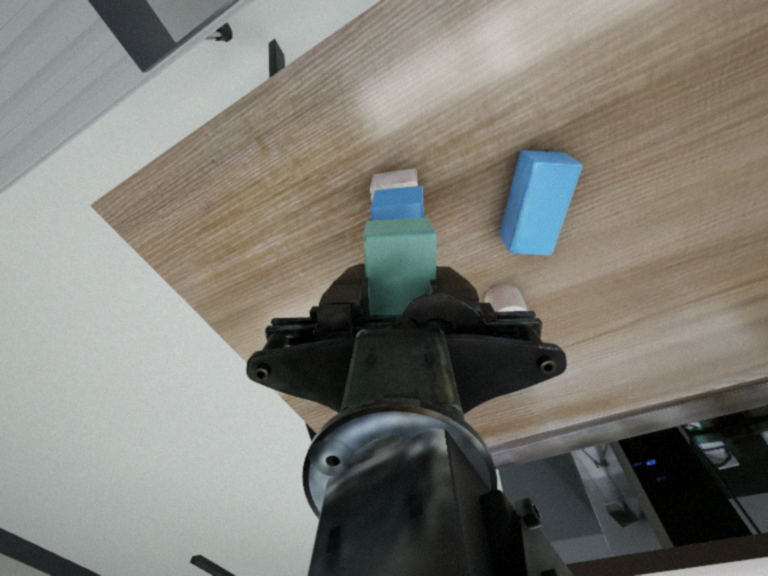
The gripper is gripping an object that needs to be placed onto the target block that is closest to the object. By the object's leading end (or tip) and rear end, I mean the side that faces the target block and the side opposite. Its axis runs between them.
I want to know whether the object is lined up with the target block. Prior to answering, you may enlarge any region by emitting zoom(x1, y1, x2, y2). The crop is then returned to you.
zoom(280, 160, 540, 420)
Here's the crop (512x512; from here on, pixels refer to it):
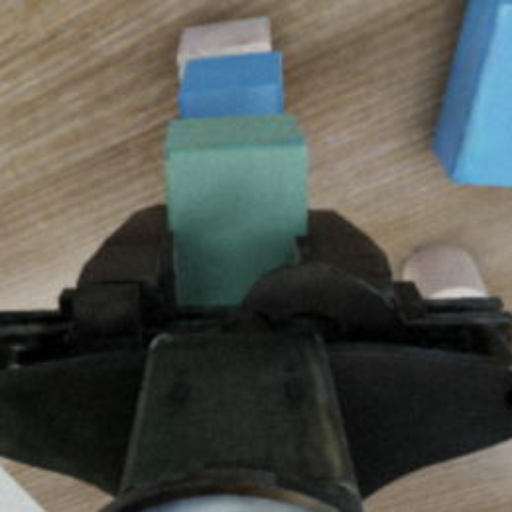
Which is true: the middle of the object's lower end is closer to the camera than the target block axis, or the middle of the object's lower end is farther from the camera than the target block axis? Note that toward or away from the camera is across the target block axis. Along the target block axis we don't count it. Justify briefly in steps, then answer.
Leading end at (235, 234), target block at (237, 186)
Gap along the axis ≈ 34.2 mm
Pushed straight on, it lands at (237, 173)
Its miss has a component of 13.5 px closer to the camera
Scale that way ≈ 2.98 px/mm
Offset = 13.5 / 2.98 = 4.5 mm
So: Closer
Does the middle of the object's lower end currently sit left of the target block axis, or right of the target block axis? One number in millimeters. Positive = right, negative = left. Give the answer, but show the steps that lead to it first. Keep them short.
Leading end at (235, 234), target block at (237, 186)
Gap along the axis ≈ 34.2 mm
Pushed straight on, it lands at (237, 173)
Its miss has a component of 0.6 px left
Scale that way ≈ 3.35 px/mm
Offset = 0.6 / 3.35 = 0.2 mm
So: -0.2
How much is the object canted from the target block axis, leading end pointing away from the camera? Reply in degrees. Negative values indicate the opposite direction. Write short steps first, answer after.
If it were straight, the object would be seen about 32° from end-on
It's seen about 21° from end-on
Its rear end leans 32 - 21 = 11° closer to the camera, so its leading end points farther from the camera
So: 11
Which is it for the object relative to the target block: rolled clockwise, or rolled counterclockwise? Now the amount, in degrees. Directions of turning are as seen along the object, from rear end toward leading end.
Clockwise, 3 degrees
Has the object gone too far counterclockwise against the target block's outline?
No
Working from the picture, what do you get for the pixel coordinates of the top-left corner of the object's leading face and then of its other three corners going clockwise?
(170, 117), (294, 113), (293, 338), (184, 340)
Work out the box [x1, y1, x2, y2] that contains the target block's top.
[176, 83, 291, 274]
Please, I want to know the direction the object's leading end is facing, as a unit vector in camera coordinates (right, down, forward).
[0.04, -0.38, 0.92]
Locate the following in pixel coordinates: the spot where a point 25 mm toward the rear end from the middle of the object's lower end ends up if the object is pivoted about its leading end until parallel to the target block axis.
(233, 292)
